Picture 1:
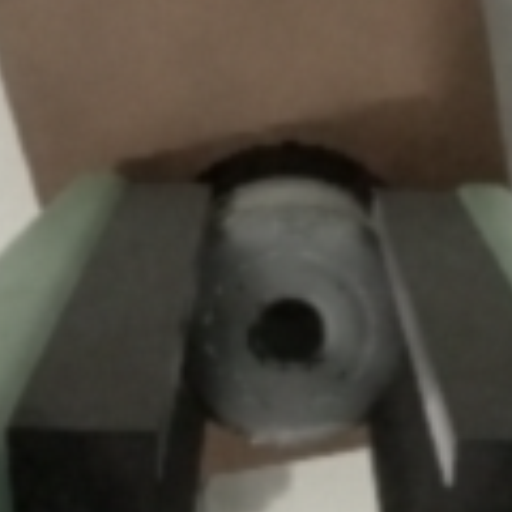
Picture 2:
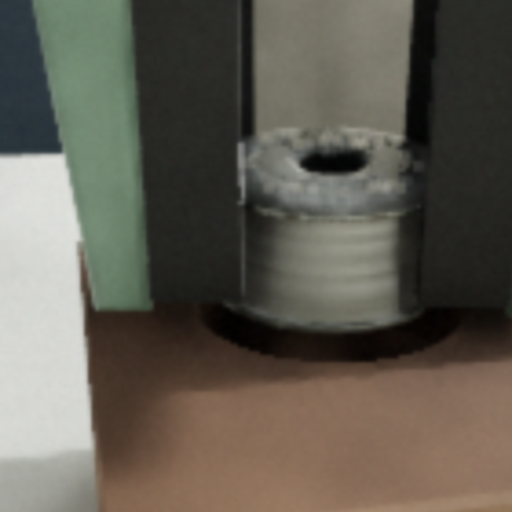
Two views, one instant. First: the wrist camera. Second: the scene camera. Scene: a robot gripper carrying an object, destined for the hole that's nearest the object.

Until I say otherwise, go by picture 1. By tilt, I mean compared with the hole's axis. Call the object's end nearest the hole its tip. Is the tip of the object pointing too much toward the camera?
No
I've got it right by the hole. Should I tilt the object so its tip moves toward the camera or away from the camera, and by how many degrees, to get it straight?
Tip toward the camera, 4.6°
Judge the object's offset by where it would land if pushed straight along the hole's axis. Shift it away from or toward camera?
Toward
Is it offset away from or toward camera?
Away
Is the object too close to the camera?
No.
